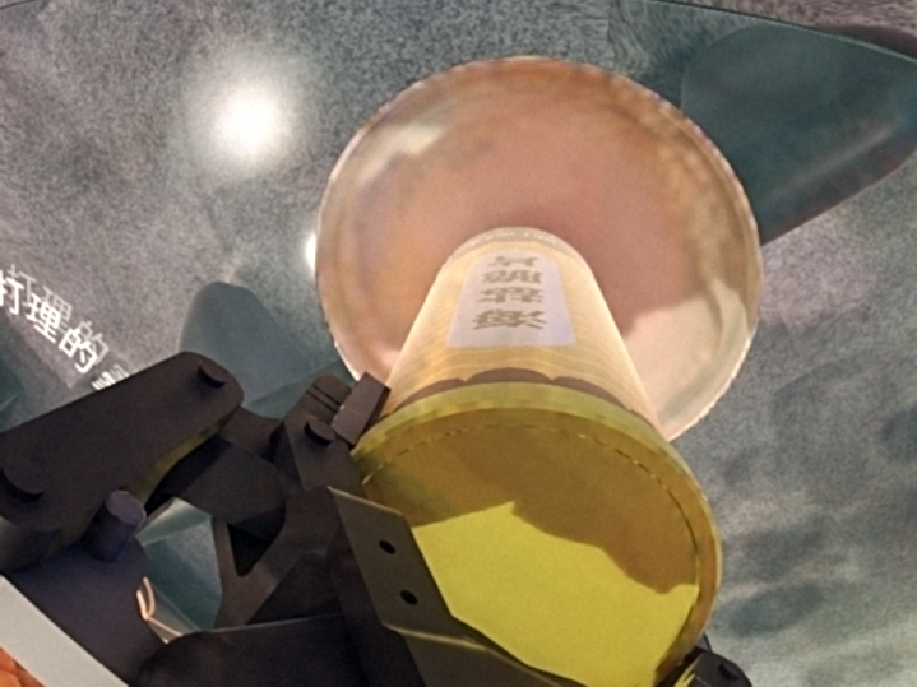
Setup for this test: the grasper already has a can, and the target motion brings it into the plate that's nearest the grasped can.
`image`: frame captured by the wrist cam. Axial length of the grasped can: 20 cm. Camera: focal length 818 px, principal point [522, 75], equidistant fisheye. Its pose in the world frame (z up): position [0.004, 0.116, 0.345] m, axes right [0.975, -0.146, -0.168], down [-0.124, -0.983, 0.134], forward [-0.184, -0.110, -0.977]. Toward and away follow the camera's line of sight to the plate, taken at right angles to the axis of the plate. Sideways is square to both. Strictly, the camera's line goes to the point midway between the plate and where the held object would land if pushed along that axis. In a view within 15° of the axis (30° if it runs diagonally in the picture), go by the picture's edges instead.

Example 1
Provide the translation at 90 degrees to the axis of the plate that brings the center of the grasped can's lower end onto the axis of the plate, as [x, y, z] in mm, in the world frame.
[1.7, -0.2, 0.0]
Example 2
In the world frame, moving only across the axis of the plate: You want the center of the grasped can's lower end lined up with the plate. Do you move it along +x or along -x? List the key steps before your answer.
Move right ≈ 1.6 mm, along [0.87, -0.50, 0.00]
Move to the far side ≈ -0.7 mm, along [-0.50, -0.87, 0.00]
x: 1.6 × 0.87 + -0.7 × -0.5 = 1.7 mm
Answer: +x
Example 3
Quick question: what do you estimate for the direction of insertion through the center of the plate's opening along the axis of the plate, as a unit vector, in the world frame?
[0.00, 0.00, -1.00]
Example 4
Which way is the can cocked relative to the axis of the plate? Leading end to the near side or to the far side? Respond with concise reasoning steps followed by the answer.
Leading end at [515, 309]
50 mm back along its center line: [514, 345]
If it were straight, that would be at [489, 367]
The difference has a component of 28.5 px to the near side
At about 2.52 px/mm, that's 28.5 / 2.52 = 11.3 mm
Its tail end leans asin(11.3 / 50) = 13° that way, so its leading end points to the far side
Answer: Far side
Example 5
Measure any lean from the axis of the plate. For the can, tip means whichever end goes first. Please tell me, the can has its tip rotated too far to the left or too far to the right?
Too far to the left.
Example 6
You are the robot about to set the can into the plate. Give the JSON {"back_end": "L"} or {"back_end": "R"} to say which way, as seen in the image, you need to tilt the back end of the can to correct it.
{"back_end": "L"}
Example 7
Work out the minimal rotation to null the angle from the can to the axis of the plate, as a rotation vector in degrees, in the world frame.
[9, -11, 0]
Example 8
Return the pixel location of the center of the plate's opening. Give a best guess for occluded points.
[529, 287]
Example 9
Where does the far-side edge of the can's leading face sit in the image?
[484, 383]
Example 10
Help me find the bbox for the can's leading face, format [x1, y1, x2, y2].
[430, 226, 599, 388]
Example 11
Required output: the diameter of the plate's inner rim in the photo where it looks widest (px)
441
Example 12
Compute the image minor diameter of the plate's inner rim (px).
400
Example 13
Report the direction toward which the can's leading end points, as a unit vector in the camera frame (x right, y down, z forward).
[-0.01, 0.04, 1.00]
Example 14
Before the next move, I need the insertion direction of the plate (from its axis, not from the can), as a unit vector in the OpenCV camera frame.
[0.17, -0.13, 0.98]
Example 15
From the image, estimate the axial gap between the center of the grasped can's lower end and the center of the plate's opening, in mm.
23.5
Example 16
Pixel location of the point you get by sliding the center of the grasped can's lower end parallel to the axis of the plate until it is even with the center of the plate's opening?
[524, 287]
